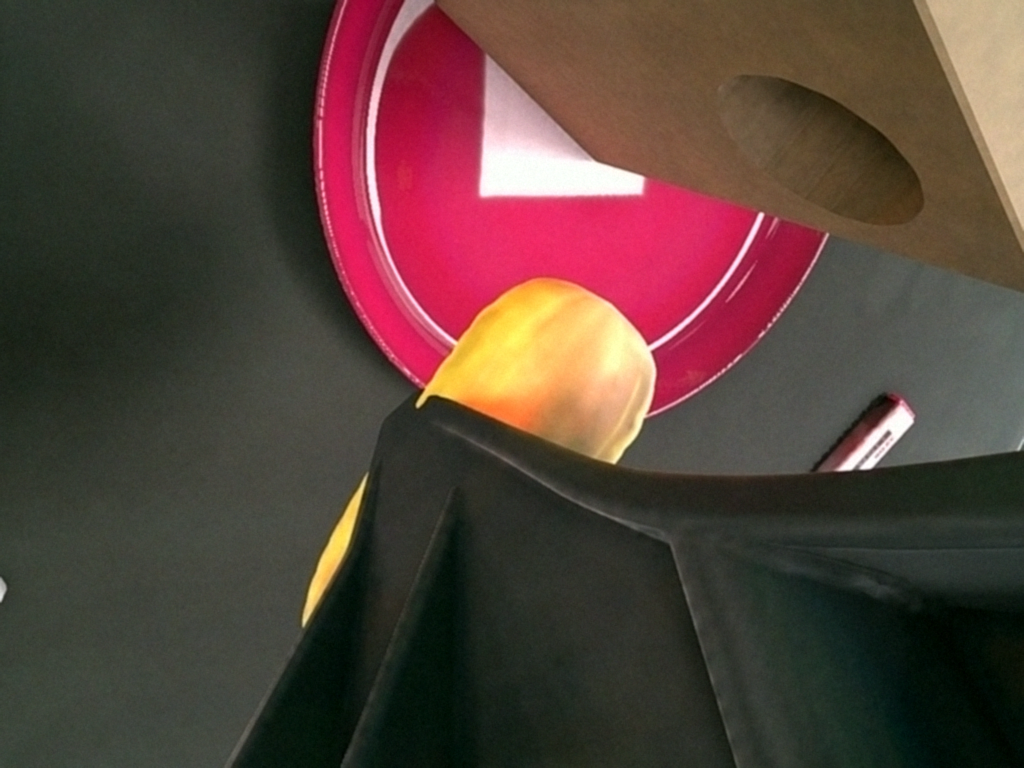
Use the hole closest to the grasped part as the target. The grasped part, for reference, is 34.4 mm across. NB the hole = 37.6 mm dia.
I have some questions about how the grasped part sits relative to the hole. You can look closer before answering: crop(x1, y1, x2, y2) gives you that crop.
crop(414, 0, 1024, 610)
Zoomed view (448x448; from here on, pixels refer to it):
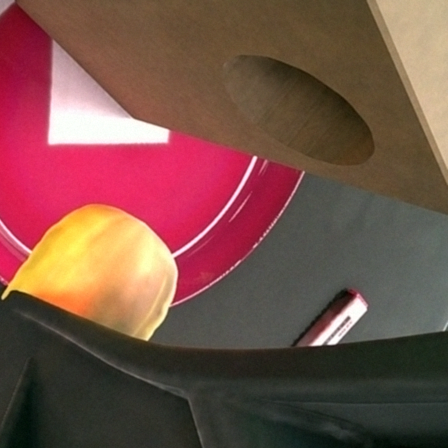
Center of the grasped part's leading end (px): (144, 222)
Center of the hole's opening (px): (292, 114)
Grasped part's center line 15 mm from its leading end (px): (104, 274)
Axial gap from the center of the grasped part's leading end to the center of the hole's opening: 3.85 cm
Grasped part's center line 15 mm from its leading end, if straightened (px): (104, 274)
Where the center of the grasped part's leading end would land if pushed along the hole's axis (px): (254, 78)

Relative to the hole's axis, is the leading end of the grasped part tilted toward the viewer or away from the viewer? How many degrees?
0 degrees

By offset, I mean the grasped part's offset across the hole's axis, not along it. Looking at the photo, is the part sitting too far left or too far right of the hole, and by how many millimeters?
Too far left, 11.2 mm

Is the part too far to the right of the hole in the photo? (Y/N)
N

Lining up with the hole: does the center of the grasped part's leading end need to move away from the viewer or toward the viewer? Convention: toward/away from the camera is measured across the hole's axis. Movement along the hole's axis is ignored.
Away

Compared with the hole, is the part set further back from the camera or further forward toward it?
Further forward

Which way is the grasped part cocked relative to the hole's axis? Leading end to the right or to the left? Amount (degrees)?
0 degrees
